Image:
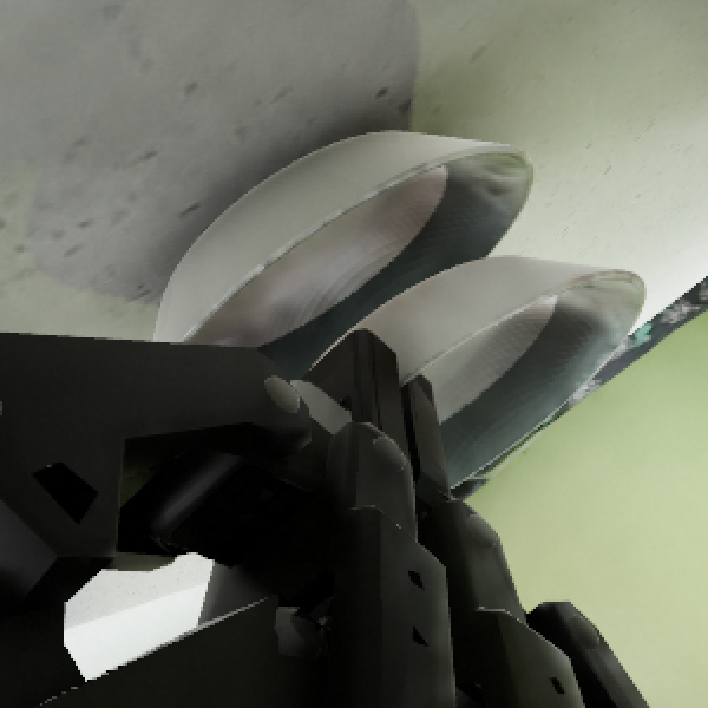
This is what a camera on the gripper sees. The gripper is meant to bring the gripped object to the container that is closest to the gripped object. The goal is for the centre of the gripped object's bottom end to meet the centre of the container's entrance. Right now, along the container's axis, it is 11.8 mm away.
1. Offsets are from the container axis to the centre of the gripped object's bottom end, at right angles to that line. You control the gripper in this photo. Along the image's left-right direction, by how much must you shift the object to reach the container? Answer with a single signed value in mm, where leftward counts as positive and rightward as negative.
+3.6 mm

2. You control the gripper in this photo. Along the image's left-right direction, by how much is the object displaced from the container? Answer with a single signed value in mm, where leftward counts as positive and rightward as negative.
-3.6 mm

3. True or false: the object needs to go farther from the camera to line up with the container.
False

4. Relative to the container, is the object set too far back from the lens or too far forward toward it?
Too far back from the lens, 6.1 mm.

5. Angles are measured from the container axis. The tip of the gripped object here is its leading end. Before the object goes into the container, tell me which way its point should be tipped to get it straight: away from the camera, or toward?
Toward

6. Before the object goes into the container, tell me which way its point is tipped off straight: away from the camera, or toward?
Away
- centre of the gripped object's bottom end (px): (400, 348)
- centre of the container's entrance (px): (346, 304)
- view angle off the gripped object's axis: 71 deg
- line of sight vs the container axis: 74 deg
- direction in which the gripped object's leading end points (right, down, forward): [-0.55, -0.78, 0.30]
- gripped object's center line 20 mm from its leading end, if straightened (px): (459, 430)
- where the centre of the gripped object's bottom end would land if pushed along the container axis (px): (366, 301)
